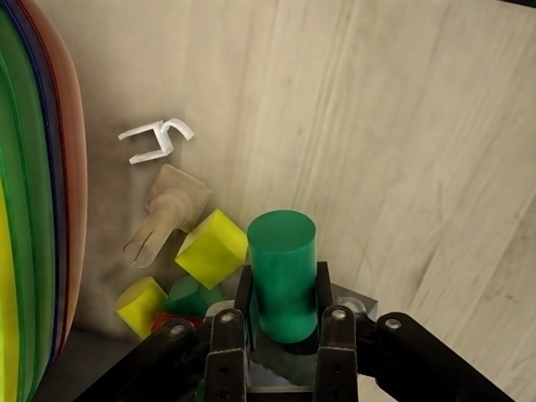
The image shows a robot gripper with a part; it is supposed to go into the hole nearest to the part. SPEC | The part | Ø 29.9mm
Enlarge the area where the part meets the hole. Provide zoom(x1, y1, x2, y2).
zoom(190, 170, 400, 380)
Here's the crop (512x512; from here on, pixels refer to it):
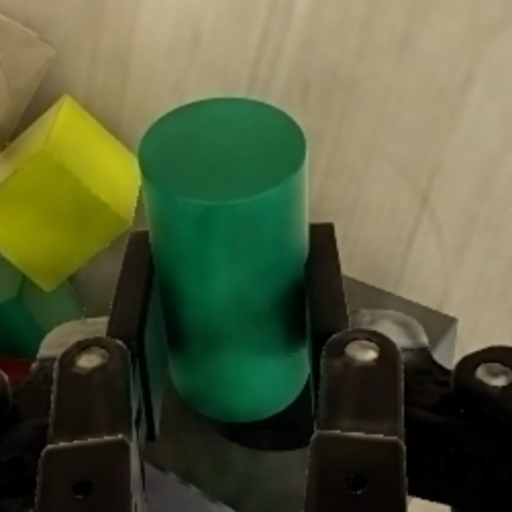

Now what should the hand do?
Tilt the part's rear end 3° to the right and 11° away from the viewer, pivoting on its leading end. Shift the part 7 mm to the right and 4 mm toward the viewer. Then slide it straight in.
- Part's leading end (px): (239, 361)
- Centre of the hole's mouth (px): (270, 391)
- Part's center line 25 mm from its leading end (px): (232, 280)
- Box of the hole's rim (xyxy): [195, 340, 347, 451]
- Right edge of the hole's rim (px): (346, 394)
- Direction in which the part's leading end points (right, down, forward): [0.09, 0.83, 0.56]
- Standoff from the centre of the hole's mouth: 4 mm
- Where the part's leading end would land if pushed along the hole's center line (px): (239, 377)
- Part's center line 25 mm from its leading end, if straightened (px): (238, 264)
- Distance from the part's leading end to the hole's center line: 8 mm
